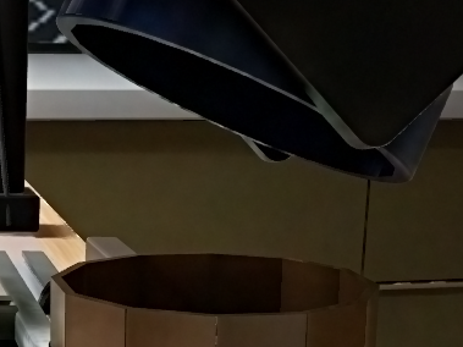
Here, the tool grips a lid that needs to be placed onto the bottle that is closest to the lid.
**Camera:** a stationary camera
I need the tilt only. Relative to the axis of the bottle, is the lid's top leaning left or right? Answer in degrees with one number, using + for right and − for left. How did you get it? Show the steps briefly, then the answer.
Lower end at [231, 103]
10 mm back along its center line: [263, 33]
If it were straight, that would be at [235, 25]
The difference has a component of 28.6 px right
At about 7.73 px/mm, that's 28.6 / 7.73 = 3.7 mm
Its top leans asin(3.7 / 10) = 22° that way, so its lower end points left
Answer: 22
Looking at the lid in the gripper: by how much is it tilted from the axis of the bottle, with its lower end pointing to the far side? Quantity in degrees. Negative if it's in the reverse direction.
-13
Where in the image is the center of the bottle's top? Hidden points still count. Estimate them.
[214, 278]
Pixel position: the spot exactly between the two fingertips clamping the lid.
[385, 122]
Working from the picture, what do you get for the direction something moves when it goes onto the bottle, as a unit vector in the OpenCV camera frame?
[-0.02, 0.97, 0.25]
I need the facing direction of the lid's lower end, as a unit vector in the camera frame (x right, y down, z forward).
[-0.41, 0.91, 0.06]
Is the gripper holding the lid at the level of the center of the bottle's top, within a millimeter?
no
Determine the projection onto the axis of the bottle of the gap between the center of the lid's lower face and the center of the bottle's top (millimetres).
23.9 mm
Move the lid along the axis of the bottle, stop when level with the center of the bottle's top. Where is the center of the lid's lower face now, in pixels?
[222, 282]
